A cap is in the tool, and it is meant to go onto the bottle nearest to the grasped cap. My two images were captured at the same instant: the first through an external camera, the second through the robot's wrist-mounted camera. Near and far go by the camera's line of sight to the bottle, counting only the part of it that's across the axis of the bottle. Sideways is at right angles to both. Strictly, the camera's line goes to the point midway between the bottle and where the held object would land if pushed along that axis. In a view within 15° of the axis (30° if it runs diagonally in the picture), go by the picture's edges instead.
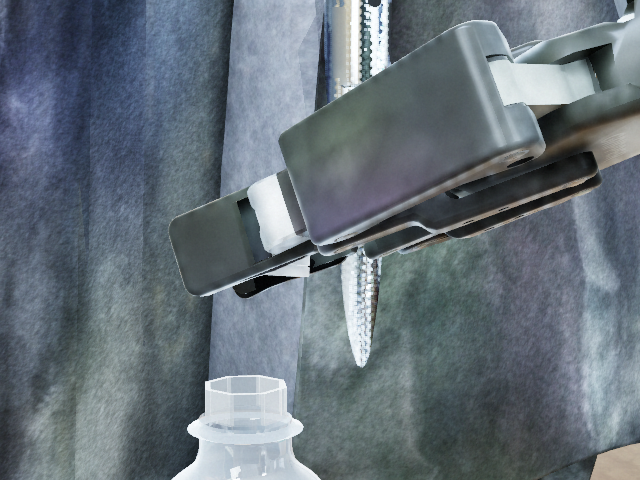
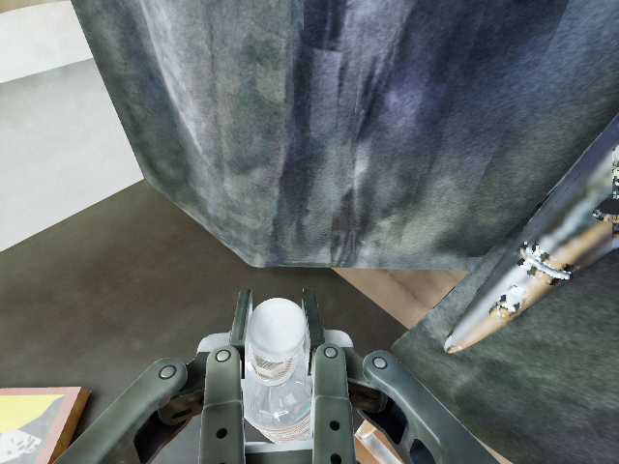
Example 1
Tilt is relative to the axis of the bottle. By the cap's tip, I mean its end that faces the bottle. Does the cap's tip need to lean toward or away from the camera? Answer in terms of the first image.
It needs to lean away from the camera.

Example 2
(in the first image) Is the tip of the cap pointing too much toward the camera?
Yes

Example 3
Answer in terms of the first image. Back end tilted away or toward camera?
away

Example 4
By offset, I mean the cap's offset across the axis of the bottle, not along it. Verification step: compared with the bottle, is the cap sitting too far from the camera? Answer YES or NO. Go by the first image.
YES

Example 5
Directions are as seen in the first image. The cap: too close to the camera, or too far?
Too far

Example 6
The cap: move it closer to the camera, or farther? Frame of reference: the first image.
Closer

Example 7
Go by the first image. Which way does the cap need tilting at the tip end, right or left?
Right

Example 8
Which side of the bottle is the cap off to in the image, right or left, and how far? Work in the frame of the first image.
Right, 3 mm

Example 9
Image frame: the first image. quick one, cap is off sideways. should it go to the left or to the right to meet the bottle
to the left
